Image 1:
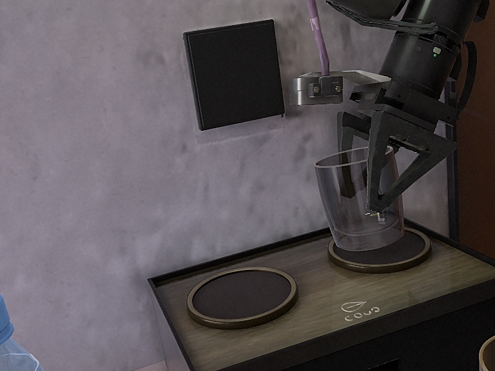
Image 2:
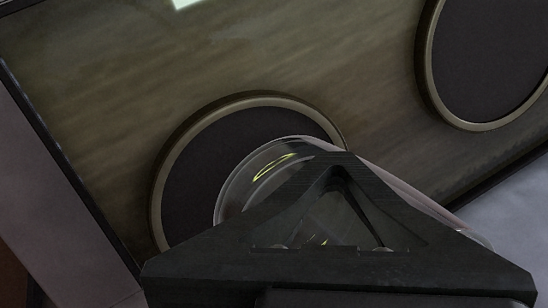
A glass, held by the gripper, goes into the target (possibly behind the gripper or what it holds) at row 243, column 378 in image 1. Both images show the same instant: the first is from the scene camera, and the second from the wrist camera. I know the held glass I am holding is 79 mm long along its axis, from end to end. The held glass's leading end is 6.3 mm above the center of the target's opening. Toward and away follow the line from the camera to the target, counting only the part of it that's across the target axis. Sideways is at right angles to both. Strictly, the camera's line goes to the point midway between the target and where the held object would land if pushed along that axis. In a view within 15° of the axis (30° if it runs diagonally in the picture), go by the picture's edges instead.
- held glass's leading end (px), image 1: [369, 238]
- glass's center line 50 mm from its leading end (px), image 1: [358, 186]
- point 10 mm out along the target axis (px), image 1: [377, 233]
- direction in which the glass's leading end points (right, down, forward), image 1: [0.24, 0.95, 0.18]
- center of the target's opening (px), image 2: [259, 201]
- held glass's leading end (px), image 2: [280, 201]
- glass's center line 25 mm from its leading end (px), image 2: [313, 234]
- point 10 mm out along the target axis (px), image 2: [268, 211]
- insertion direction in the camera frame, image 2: [-0.40, -0.34, 0.85]
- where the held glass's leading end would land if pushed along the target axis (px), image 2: [274, 195]
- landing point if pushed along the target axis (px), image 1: [370, 245]
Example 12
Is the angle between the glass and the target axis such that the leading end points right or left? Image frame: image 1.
right
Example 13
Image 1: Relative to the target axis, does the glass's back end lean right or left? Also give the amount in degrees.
left, 6.7 deg
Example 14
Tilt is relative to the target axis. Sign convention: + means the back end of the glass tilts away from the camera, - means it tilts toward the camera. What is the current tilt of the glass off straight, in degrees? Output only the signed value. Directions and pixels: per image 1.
+5.0
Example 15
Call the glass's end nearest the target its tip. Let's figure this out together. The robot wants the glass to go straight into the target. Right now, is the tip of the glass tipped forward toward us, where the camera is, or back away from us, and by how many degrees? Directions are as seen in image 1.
Forward toward us, 5.0 degrees.
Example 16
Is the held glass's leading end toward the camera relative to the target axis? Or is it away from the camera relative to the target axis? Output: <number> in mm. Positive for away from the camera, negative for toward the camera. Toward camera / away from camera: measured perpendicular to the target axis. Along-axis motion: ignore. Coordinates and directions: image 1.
-2
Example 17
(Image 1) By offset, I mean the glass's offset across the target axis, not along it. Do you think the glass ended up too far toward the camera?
Yes
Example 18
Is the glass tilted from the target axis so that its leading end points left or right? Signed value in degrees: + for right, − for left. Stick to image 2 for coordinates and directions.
-0.9
